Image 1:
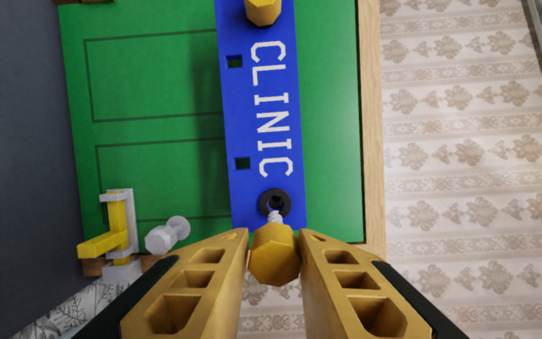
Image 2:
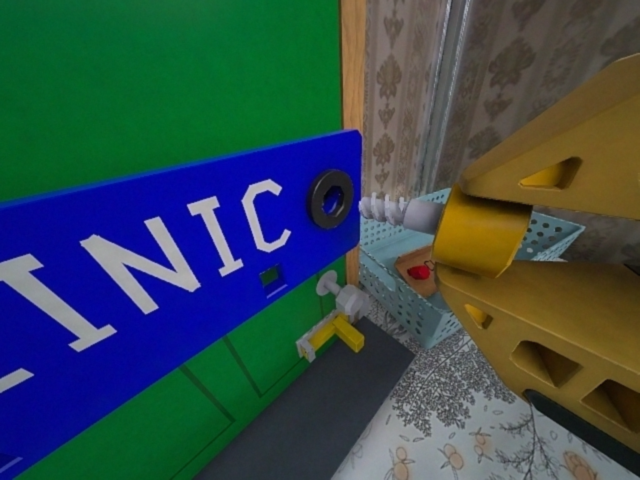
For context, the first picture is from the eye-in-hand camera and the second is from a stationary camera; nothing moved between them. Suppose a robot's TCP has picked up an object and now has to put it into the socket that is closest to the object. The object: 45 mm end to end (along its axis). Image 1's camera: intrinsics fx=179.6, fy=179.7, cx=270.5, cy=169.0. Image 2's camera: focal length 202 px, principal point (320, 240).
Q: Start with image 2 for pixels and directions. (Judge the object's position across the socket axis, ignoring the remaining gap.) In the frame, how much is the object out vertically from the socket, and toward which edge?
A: 2.3 mm, toward the top edge
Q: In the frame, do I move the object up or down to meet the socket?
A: down
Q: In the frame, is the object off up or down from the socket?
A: up
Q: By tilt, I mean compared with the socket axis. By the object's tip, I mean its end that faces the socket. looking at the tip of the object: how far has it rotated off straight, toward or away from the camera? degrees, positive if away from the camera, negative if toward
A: -10°
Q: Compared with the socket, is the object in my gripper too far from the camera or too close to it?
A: It's too far from the camera.
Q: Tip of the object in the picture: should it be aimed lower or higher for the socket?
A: higher
